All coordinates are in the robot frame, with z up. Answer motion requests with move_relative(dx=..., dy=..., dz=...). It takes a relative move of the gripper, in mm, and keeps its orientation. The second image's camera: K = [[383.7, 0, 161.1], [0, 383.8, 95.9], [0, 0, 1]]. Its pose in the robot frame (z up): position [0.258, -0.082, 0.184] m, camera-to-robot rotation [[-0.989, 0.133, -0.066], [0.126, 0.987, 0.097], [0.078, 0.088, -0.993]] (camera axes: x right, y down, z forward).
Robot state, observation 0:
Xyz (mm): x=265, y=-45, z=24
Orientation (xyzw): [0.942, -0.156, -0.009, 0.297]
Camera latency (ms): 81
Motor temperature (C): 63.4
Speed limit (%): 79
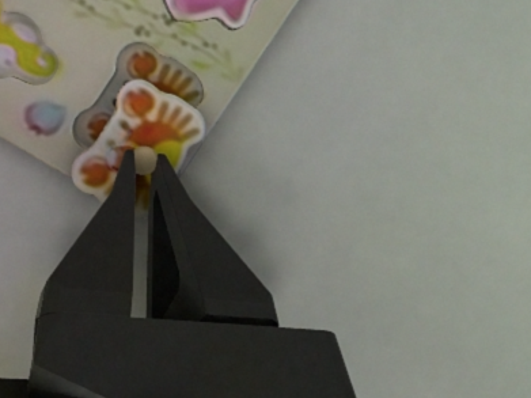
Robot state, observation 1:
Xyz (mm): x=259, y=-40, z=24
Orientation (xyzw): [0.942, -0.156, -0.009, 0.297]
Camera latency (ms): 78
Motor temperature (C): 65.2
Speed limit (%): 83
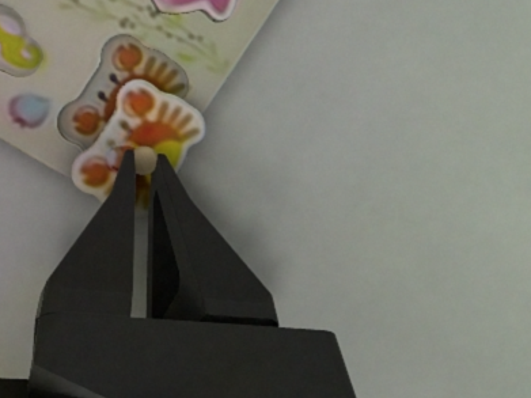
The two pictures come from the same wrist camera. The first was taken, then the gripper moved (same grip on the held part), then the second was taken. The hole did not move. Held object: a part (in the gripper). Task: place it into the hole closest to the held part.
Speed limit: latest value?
83%

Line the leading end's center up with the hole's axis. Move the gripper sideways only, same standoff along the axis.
move_relative(dx=5, dy=-20, dz=0)
